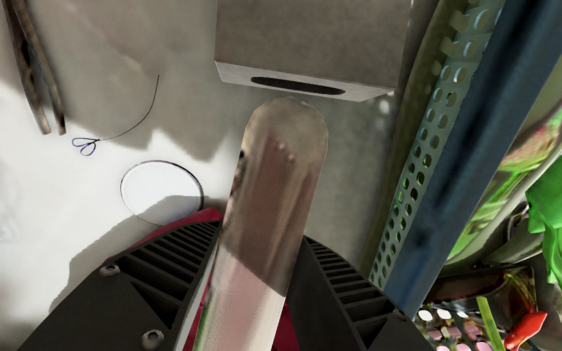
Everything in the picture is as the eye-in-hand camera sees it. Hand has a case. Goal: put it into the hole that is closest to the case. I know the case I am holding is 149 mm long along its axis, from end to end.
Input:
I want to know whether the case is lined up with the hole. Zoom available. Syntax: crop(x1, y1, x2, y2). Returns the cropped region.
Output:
crop(120, 0, 470, 350)
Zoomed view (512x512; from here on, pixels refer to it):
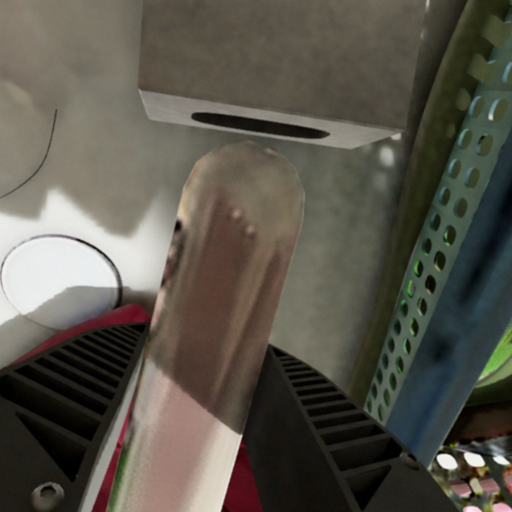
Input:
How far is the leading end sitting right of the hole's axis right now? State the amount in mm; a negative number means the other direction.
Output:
0
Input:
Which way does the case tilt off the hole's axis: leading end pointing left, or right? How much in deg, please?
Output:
right, 9°
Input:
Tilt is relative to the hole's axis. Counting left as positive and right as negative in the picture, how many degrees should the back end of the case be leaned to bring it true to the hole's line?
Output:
-9°
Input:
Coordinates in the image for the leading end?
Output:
[260, 145]
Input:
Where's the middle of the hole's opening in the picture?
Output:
[261, 126]
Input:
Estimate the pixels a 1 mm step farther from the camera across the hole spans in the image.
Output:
1.0
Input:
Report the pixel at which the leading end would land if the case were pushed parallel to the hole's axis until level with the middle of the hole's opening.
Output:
[262, 126]
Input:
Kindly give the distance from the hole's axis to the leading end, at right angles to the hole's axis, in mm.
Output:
0 mm
